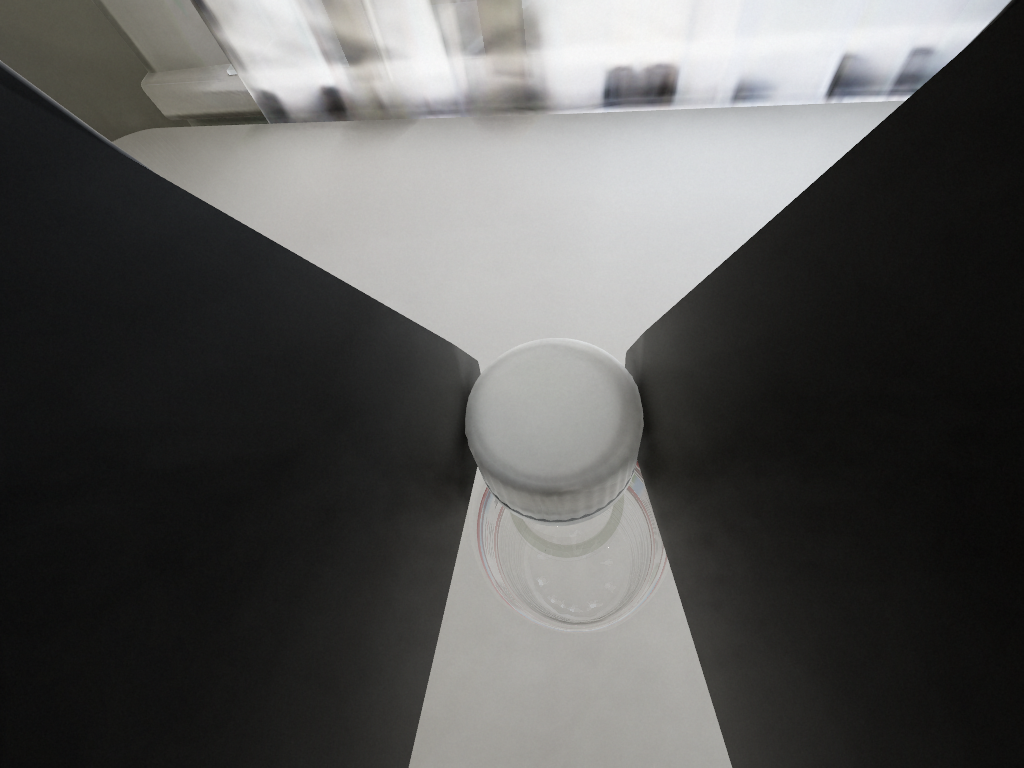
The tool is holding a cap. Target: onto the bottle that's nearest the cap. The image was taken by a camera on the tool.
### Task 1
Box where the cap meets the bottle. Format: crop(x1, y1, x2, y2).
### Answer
crop(450, 330, 750, 630)
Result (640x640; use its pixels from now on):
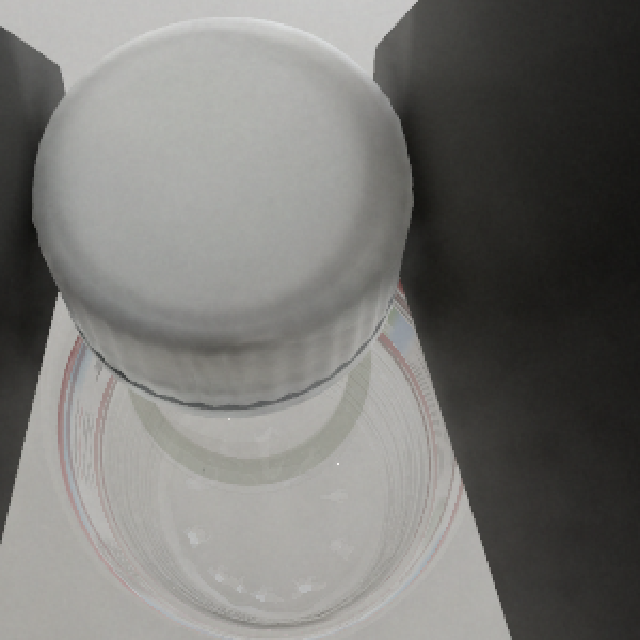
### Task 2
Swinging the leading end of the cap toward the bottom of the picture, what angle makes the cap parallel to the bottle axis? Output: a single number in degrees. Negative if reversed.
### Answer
-6
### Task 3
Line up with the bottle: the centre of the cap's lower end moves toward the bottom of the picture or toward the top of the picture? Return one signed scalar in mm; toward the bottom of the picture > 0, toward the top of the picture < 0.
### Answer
0.1
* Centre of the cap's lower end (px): (226,248)
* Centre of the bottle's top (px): (244,352)
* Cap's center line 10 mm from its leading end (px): (220,193)
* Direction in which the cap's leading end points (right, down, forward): [0.13, 0.54, 0.83]
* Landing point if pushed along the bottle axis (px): (242,352)
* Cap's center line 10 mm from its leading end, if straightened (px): (220,205)
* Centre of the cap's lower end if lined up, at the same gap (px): (229,249)
